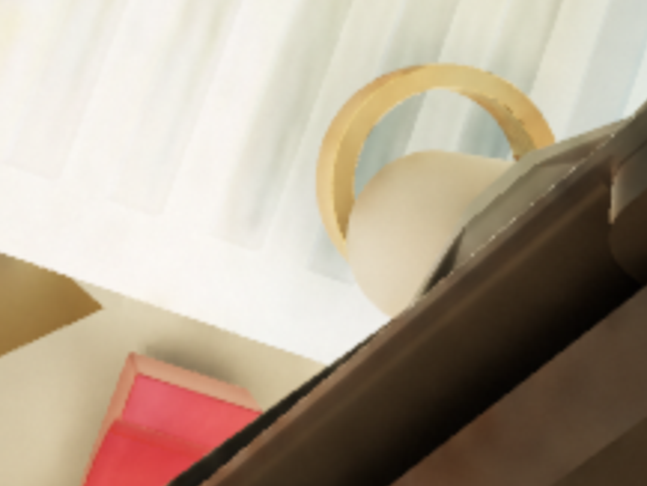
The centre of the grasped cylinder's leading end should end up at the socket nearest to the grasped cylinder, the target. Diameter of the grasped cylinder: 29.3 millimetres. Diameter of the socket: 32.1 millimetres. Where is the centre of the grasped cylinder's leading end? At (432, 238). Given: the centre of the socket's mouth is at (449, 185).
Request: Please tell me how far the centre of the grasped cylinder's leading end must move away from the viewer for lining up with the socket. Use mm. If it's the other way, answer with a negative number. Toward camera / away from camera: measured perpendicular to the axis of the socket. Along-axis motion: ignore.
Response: 0.5
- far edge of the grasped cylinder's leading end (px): (511, 264)
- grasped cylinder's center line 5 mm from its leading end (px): (440, 241)
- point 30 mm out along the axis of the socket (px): (503, 199)
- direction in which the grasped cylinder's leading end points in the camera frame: [-0.26, 0.03, 0.97]
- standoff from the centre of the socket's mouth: 1.4 mm
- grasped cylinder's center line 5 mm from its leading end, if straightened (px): (439, 241)
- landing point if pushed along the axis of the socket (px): (429, 237)
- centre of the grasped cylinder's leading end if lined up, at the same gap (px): (452, 185)
